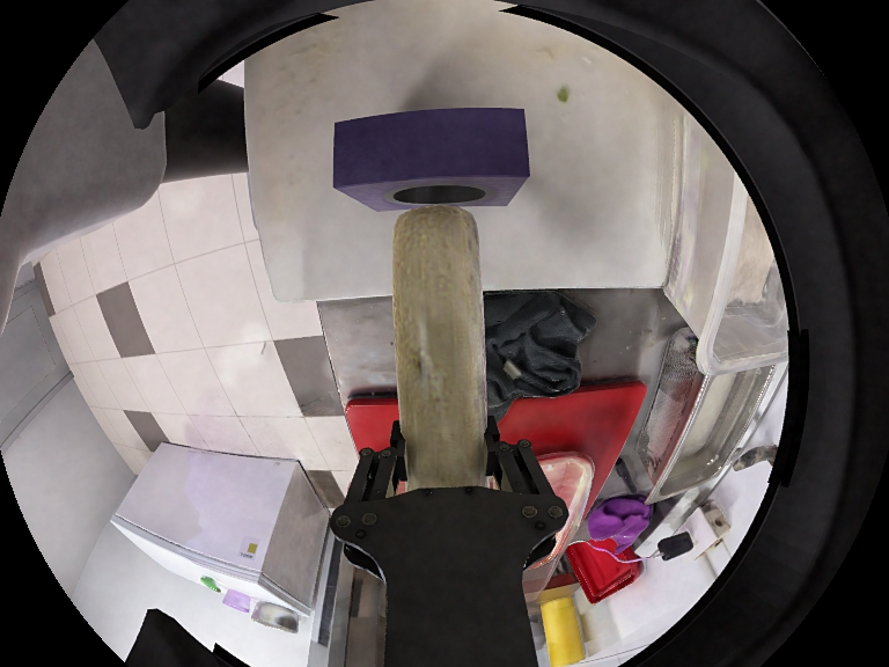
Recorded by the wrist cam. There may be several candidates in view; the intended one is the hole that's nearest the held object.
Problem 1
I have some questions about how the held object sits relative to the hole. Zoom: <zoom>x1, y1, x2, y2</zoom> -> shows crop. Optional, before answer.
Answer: <zoom>170, 80, 630, 540</zoom>
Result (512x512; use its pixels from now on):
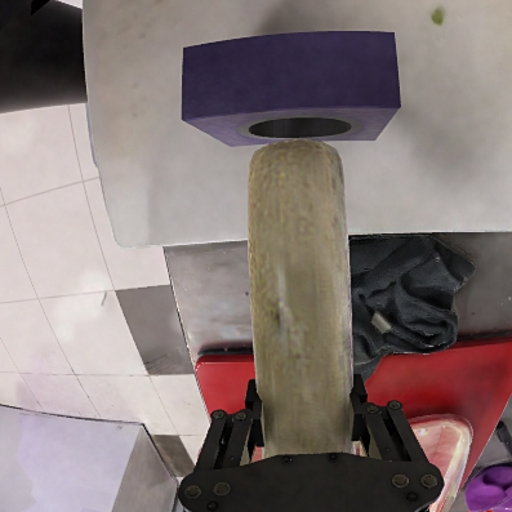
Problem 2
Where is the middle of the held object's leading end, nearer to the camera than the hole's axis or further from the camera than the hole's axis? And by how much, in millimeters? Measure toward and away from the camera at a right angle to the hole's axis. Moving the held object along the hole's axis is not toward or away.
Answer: Hard to tell from this view: somewhere between 5.0 mm nearer and 8.0 mm further. I'd look again from closer, or from another side.
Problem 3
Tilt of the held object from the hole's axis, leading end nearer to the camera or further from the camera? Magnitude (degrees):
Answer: 12 deg further
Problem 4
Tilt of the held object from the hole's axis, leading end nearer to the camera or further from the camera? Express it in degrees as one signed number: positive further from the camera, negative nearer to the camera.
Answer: 12
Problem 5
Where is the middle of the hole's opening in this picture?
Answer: [299, 128]
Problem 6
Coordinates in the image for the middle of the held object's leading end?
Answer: [295, 150]
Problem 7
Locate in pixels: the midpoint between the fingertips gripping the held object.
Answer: [304, 386]
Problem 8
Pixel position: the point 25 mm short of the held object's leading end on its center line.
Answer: [297, 199]
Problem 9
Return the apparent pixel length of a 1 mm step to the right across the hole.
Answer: 2.1
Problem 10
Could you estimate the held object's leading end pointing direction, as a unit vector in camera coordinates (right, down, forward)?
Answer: [-0.04, -1.00, 0.00]
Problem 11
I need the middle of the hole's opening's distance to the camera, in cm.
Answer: 17.6 cm
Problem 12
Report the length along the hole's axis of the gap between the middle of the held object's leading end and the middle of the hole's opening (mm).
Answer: 10.4
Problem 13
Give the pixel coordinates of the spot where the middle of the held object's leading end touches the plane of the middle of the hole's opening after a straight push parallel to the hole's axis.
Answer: [294, 129]
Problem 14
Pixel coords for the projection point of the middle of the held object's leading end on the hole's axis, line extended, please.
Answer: [300, 149]
